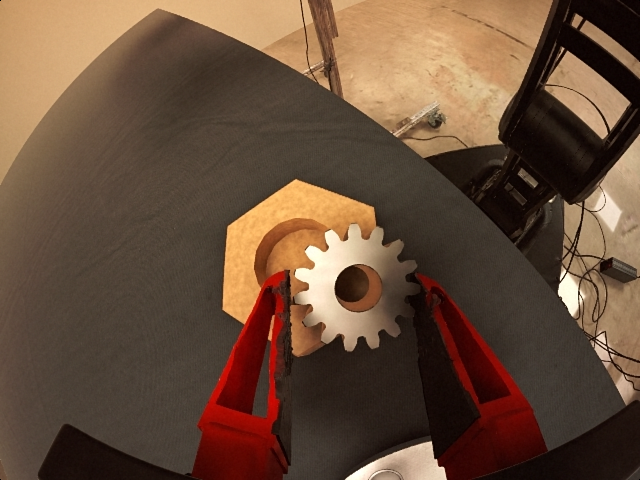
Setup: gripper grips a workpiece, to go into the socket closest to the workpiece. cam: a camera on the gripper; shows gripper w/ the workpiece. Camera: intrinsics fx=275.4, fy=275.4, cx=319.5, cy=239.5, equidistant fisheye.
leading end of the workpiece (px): (351, 284)
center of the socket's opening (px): (295, 259)
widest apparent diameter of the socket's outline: 91 px
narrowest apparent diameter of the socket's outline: 83 px
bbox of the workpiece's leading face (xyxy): [300, 232, 400, 333]
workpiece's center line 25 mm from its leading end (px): (358, 288)
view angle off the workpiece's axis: 6°
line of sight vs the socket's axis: 23°
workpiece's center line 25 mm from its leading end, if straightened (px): (343, 270)
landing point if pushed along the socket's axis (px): (352, 287)
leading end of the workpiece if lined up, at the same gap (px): (290, 254)
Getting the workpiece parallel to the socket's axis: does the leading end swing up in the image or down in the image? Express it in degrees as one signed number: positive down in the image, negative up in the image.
14
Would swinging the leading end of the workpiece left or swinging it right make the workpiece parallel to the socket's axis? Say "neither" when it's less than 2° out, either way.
right
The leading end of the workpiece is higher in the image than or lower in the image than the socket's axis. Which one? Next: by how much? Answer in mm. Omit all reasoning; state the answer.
lower, 14.2 mm
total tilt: 17°
